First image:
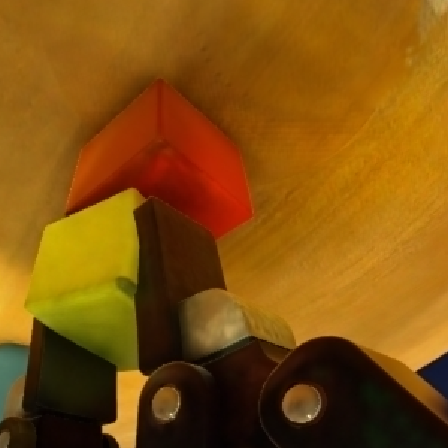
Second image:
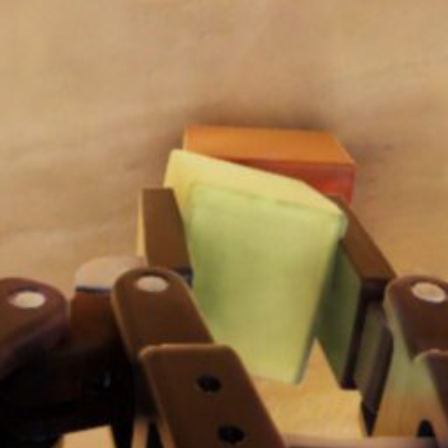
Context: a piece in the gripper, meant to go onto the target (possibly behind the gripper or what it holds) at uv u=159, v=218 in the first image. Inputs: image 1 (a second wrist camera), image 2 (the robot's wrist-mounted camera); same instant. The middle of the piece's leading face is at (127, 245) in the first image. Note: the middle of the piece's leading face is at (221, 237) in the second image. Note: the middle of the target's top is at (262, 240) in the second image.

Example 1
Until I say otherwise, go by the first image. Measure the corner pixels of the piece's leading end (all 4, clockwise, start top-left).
(44, 225), (131, 180), (209, 262), (123, 294)
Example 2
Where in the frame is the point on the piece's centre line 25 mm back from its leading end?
(109, 327)
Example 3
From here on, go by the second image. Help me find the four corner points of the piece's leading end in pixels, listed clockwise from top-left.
(171, 147), (308, 176), (268, 323), (138, 295)
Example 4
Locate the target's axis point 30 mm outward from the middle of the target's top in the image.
(281, 299)
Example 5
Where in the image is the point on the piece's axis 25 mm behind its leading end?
(229, 274)
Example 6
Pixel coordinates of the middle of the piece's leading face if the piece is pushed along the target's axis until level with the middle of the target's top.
(219, 228)
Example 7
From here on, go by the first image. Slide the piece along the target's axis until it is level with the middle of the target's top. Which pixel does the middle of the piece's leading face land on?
(128, 231)
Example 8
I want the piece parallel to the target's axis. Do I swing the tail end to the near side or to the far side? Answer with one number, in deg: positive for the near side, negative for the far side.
-2.8
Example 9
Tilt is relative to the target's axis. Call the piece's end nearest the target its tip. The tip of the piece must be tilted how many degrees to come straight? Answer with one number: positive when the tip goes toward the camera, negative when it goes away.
+2.8°
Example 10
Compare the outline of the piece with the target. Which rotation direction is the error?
Clockwise
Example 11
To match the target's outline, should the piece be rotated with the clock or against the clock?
against
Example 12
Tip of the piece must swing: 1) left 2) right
1
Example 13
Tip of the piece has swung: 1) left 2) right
2
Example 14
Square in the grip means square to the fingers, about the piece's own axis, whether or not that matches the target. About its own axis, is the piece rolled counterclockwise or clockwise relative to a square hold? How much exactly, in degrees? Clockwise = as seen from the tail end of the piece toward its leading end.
clockwise, 8.5 degrees
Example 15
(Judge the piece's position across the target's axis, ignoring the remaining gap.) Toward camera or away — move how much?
5.6 mm toward the camera.
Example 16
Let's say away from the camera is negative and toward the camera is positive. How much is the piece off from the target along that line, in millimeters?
-5.6 mm
